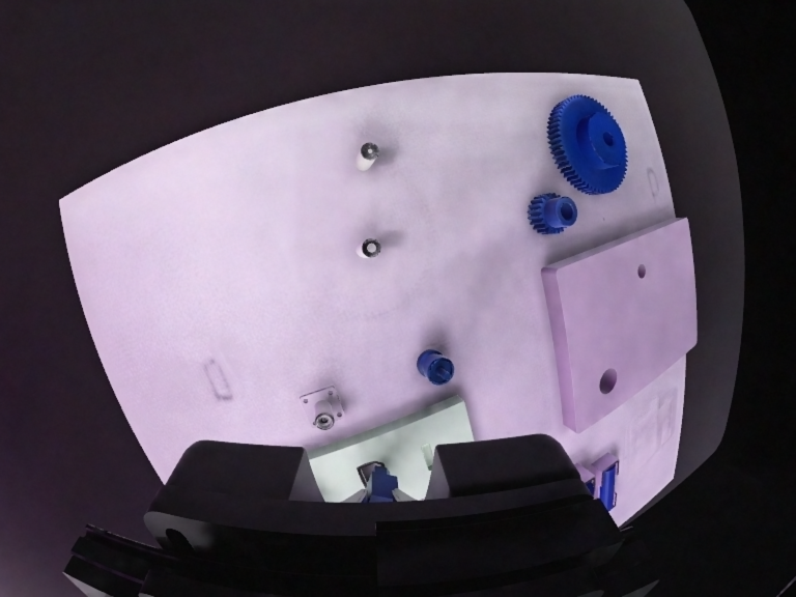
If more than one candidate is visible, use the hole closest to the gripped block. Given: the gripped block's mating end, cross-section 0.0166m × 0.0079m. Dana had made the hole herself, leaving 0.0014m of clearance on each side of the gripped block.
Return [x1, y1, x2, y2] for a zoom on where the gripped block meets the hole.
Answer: [330, 420, 440, 530]
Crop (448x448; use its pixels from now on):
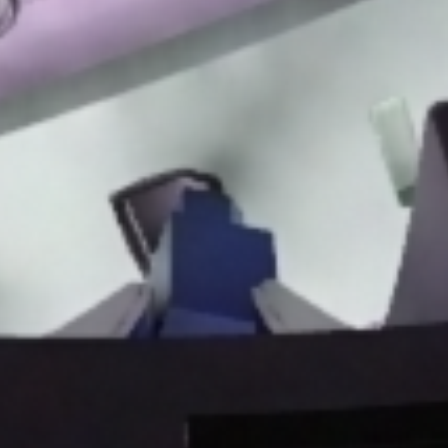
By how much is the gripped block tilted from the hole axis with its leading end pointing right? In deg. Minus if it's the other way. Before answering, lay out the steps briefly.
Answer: Leading end at [197, 245]
10 mm back along its center line: [198, 296]
If it were straight, that would be at [215, 293]
The difference has a component of 16.9 px left
At about 8.67 px/mm, that's 16.9 / 8.67 = 1.9 mm
Its rear end leans asin(1.9 / 10) = 11° that way, so its leading end points right
So: +11
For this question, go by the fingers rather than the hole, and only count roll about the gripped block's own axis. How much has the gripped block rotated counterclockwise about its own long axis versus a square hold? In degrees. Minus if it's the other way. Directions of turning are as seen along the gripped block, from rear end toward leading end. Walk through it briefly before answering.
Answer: Across its leading end, its midline runs from [165, 238] to [229, 252]
Square in the fingers, that would run from [164, 246] to [230, 244]
So it's rolled about 17° clockwise
So: -17
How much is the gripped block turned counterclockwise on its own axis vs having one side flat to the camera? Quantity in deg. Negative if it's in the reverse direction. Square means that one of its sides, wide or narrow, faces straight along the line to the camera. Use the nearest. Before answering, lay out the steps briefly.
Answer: Across its leading end, its midline runs from [165, 238] to [229, 252]
Square to the camera, that would run from [164, 245] to [230, 245]
So it's rolled about 16° clockwise
So: -16
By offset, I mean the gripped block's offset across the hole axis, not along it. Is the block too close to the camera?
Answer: Yes.
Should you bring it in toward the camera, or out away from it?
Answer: Out away from it
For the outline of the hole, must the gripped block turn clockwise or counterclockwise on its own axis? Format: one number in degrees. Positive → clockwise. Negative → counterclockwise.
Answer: -33
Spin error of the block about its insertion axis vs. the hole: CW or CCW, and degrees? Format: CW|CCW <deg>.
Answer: CW 33
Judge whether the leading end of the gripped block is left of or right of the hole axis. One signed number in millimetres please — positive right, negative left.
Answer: +1.1
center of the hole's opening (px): [187, 243]
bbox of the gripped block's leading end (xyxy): [150, 186, 241, 297]
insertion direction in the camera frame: [-0.25, -0.11, 0.96]
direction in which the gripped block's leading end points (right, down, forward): [-0.06, -0.13, 0.99]
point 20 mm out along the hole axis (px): [222, 339]
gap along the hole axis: 5.1 mm
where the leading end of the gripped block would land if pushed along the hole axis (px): [188, 223]
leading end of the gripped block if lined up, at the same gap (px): [195, 266]
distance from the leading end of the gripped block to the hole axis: 3.2 mm
